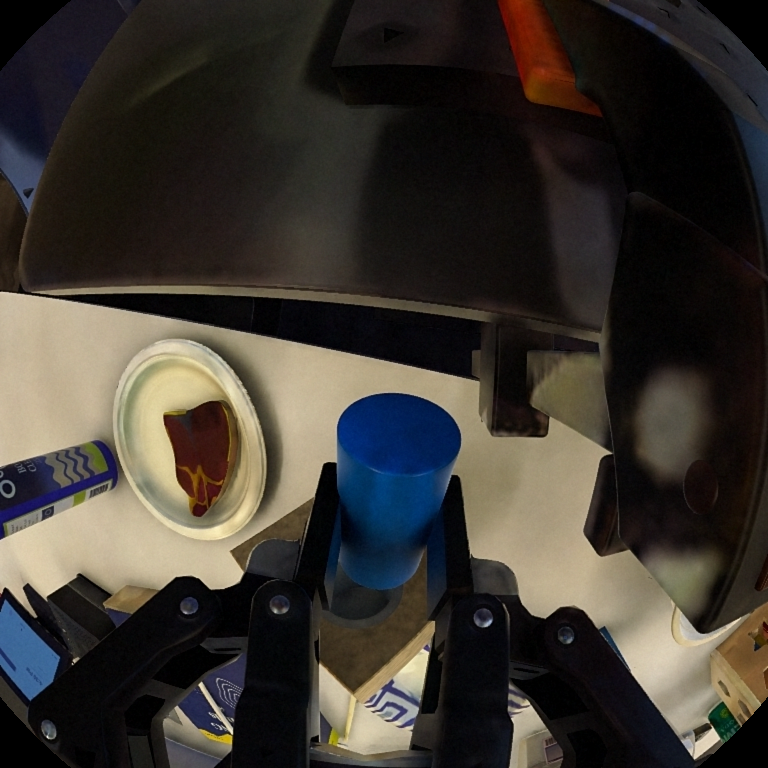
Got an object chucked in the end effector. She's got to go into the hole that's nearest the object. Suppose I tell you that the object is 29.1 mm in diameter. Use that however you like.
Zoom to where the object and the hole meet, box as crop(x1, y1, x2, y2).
crop(260, 300, 600, 640)
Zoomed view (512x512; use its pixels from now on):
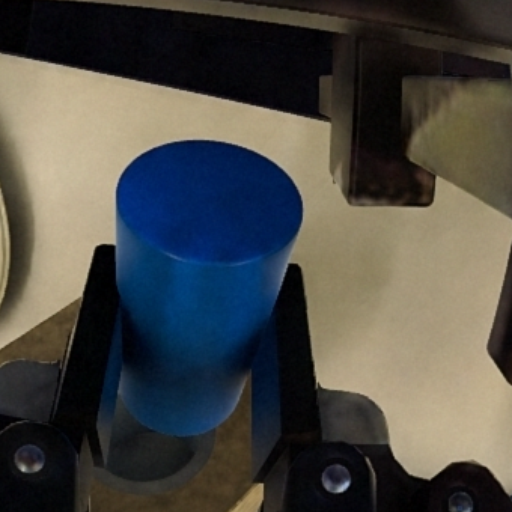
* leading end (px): (179, 382)
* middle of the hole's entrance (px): (143, 429)
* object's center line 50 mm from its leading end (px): (202, 237)
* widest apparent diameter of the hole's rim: 115 px
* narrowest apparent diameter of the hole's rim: 99 px
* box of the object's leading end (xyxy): [118, 332, 240, 437]
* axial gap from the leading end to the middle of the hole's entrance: 24.5 mm
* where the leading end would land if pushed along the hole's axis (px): (182, 425)
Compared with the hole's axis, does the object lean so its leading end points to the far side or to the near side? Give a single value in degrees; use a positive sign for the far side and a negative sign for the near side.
+3
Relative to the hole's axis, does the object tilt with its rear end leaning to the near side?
yes
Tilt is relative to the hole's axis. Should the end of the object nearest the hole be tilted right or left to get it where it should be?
right
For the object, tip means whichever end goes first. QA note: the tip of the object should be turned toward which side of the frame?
Right
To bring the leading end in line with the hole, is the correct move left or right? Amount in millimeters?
left, 10.6 mm
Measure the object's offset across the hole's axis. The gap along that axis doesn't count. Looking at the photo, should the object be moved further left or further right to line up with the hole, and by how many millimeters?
Further left, 10.6 mm
